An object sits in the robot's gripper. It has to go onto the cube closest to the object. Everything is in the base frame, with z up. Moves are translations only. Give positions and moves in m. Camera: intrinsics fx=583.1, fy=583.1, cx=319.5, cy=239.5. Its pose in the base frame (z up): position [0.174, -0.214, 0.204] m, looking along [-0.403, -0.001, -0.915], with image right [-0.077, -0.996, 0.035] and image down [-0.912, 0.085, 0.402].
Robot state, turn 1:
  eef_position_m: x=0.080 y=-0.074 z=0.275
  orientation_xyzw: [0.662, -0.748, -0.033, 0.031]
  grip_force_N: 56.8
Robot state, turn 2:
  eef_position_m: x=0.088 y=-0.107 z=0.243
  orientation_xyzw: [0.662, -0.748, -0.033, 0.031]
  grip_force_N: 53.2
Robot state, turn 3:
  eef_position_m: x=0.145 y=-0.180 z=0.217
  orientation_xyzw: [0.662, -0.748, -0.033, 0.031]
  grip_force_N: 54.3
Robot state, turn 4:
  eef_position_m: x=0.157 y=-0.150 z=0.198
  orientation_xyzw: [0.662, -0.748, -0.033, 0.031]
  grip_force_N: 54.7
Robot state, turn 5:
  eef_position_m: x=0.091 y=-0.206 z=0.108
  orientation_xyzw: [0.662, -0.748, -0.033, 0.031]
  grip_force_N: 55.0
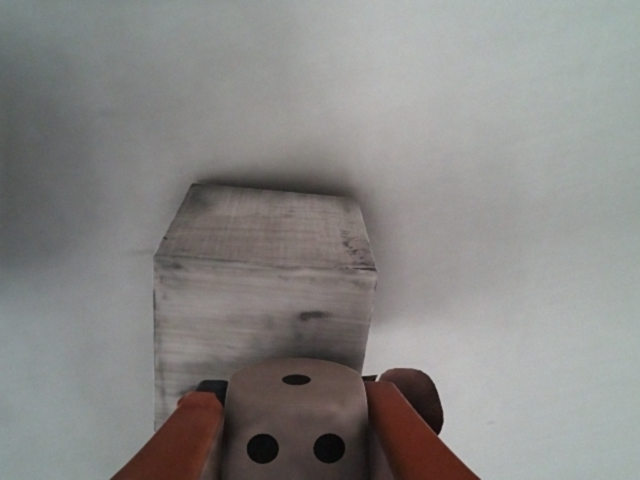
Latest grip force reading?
55.0 N
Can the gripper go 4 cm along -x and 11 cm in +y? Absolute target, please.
x=0.051 y=-0.096 z=0.108
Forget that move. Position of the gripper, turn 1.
x=0.080 y=-0.074 z=0.275
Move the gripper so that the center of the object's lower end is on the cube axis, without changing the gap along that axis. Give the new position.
x=0.100 y=-0.199 z=0.108
